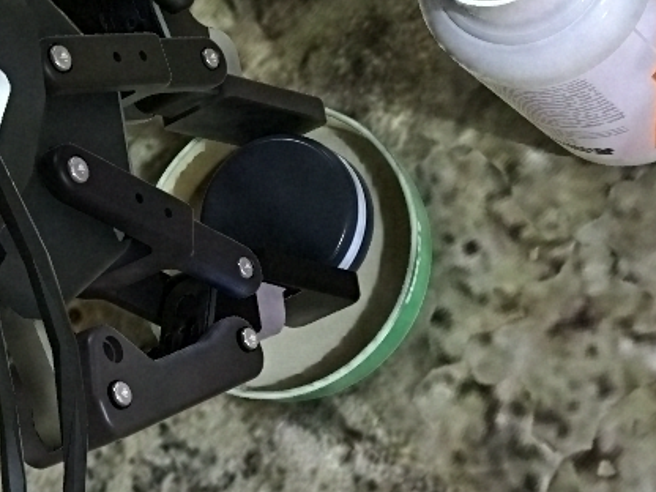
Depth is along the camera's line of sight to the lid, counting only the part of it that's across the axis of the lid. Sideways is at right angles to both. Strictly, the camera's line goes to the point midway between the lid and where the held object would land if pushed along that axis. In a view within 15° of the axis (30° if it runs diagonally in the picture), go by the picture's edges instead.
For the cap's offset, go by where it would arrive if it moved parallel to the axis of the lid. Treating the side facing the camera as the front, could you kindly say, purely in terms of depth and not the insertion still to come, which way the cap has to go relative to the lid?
Toward the back
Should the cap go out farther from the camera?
Yes
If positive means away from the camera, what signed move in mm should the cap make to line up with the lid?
+4 mm
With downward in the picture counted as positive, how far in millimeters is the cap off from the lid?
-7 mm
